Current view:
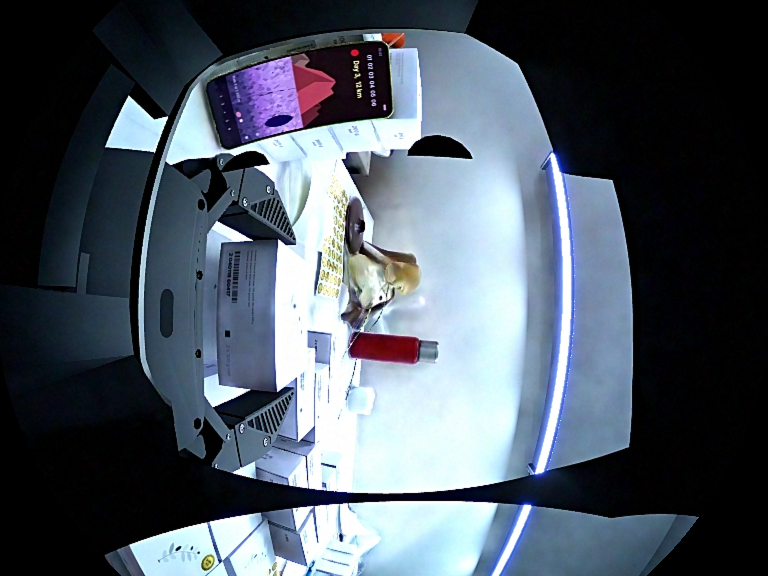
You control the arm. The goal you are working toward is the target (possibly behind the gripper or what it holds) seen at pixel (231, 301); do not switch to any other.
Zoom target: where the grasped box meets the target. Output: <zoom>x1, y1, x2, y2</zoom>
<zoom>100, 150, 360, 410</zoom>
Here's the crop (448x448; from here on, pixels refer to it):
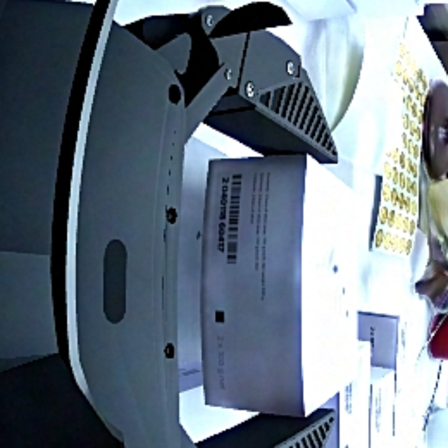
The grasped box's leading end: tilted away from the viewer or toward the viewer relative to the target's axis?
Toward
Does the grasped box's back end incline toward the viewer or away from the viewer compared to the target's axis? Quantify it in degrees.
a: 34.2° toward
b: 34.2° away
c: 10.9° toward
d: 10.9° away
d
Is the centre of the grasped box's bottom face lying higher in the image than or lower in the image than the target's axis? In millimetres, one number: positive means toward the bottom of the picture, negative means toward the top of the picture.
10.0
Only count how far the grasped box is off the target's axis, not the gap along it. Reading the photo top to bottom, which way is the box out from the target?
Toward the bottom
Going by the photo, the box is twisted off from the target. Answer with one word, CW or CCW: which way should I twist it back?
CW
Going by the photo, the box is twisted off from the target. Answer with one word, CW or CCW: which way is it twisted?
CCW
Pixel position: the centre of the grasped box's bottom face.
[247, 283]
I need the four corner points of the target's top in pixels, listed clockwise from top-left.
[189, 133], [288, 185], [265, 357], [153, 364]
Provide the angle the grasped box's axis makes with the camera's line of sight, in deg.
62.2
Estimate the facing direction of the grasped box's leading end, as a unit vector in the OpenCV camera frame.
[-1.00, 0.00, -0.04]
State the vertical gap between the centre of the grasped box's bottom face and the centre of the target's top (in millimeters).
14.5
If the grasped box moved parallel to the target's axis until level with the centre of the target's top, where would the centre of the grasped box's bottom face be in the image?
[226, 280]
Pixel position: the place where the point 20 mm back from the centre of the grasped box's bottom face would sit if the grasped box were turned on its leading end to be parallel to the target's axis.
[279, 288]
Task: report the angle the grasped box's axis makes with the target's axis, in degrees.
12.1
